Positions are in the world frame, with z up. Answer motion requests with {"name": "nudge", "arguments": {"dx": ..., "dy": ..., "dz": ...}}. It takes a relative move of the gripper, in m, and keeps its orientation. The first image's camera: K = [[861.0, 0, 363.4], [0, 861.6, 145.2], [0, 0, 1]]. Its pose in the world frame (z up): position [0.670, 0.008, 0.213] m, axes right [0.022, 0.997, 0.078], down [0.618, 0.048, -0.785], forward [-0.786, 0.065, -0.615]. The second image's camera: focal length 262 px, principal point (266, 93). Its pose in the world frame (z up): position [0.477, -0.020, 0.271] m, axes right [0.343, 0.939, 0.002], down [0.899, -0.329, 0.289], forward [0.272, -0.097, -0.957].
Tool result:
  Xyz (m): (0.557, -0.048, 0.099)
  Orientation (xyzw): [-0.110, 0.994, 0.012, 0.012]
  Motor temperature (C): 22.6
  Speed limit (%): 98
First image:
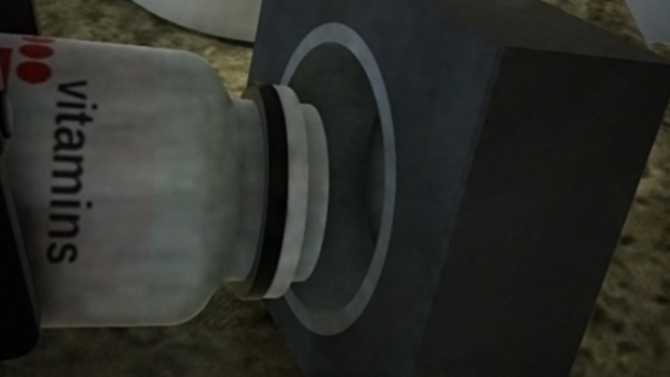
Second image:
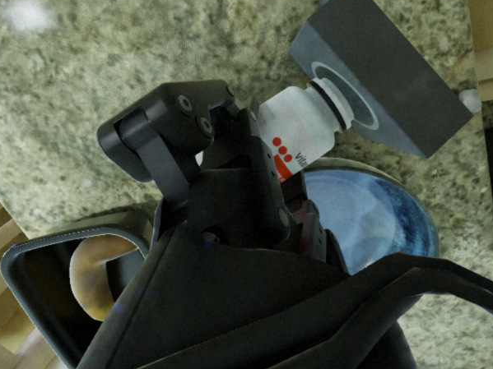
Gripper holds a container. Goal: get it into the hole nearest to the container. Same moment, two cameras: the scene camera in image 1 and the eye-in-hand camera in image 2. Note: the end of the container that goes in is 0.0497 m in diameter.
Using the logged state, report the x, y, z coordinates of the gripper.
(0.557, -0.048, 0.099)
